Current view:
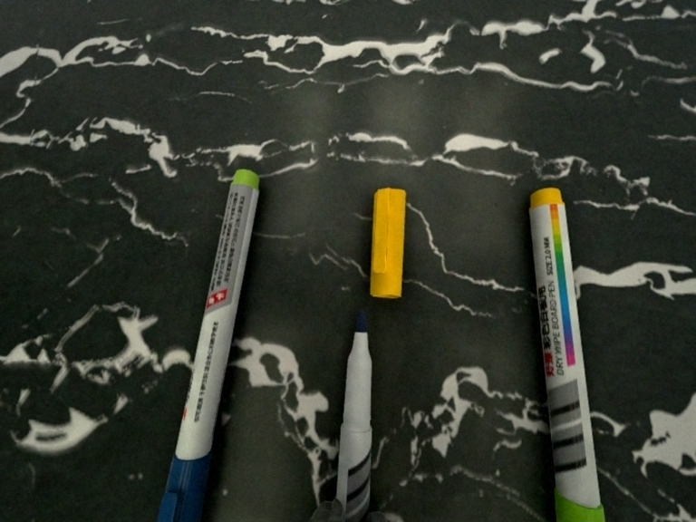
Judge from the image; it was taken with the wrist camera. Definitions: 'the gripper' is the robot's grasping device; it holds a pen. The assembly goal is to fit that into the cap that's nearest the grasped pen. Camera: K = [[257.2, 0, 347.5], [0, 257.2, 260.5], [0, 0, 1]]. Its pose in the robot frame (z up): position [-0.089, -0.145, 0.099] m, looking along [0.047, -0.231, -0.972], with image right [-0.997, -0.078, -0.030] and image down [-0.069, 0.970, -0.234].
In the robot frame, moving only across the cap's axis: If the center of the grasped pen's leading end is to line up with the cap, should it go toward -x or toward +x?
-x

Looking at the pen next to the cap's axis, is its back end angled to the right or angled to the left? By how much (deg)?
Right, 1 degree

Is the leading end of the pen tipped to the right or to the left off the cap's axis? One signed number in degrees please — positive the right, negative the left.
-1

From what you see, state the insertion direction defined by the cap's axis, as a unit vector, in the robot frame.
[0.00, -1.00, 0.01]

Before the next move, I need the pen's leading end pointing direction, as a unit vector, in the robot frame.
[0.02, -1.00, 0.01]

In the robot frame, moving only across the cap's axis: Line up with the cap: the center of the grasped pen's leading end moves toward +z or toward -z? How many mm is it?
Unclear from this view: somewhere between 9 mm -z and 2 mm +z. I'd look again from closer, or from another side.

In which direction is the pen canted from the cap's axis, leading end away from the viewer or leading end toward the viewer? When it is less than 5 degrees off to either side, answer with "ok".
ok
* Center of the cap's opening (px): (385, 296)
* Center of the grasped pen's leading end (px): (362, 310)
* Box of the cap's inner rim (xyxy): [372, 294, 398, 297]
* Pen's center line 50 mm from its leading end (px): (354, 473)
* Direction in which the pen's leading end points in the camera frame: [0.06, -0.97, 0.22]
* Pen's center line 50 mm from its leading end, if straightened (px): (351, 473)
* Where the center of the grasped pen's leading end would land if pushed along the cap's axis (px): (363, 294)
